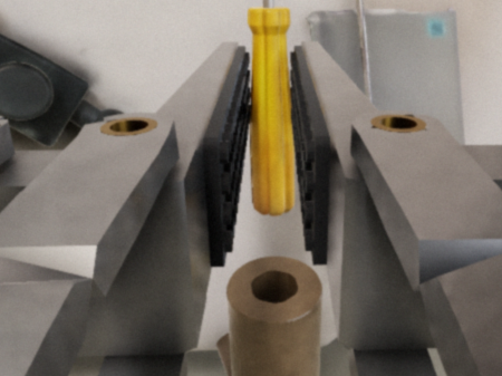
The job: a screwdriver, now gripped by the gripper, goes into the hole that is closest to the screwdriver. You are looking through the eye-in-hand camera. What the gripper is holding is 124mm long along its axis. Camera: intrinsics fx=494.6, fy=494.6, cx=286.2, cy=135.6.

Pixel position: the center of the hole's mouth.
(274, 286)

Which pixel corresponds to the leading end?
(273, 209)

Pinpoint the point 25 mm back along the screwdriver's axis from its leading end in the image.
(271, 129)

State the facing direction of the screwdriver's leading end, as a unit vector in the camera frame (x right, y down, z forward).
[0.01, 0.95, 0.32]

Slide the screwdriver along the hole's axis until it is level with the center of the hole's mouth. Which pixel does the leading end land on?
(274, 285)

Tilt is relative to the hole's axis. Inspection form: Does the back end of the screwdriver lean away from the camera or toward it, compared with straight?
The back end leans 6° away from the camera.

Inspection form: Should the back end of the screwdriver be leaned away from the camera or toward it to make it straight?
The back end should be leaned 6° toward the camera.

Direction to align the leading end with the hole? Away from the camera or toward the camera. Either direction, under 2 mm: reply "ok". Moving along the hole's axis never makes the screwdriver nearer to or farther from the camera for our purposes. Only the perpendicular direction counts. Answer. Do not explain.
ok
